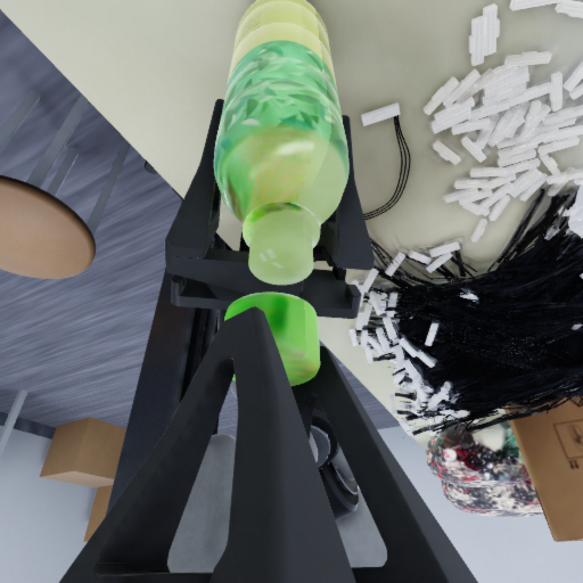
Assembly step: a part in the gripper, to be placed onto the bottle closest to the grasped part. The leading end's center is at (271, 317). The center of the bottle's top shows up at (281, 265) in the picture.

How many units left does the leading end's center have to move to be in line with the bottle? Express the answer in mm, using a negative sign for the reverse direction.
-3
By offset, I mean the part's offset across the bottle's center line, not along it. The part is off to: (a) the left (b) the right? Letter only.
a
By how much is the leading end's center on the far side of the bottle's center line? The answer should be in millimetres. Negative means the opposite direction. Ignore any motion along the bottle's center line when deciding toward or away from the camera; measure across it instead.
-3
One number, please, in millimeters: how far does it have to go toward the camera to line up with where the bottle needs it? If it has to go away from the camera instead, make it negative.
-3 mm
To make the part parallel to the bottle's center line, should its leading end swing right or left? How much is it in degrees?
0 degrees
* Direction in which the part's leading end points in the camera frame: [-0.01, -0.82, 0.57]
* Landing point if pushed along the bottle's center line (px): (273, 259)
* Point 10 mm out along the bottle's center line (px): (281, 287)
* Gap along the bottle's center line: 25 mm
